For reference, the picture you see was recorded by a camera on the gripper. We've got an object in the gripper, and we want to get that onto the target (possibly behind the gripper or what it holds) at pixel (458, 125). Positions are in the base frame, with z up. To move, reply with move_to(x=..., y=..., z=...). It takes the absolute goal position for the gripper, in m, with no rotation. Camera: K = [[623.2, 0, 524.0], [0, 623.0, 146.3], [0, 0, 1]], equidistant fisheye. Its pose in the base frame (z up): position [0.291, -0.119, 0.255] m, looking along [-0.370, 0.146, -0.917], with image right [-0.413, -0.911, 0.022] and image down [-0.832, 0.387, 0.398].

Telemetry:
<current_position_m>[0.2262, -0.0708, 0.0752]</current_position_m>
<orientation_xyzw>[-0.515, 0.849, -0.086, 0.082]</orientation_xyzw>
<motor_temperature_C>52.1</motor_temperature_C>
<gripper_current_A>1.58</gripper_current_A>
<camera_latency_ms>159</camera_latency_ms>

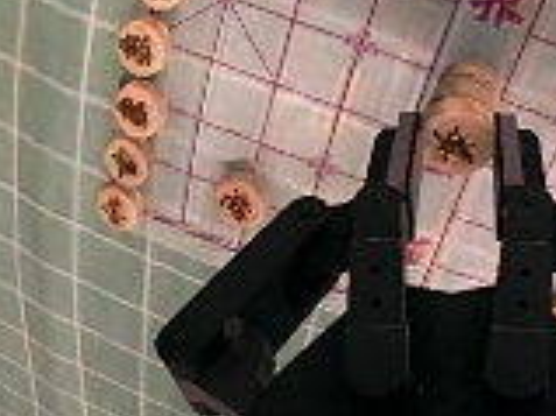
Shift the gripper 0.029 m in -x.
move_to(x=0.1972, y=-0.0708, z=0.0752)
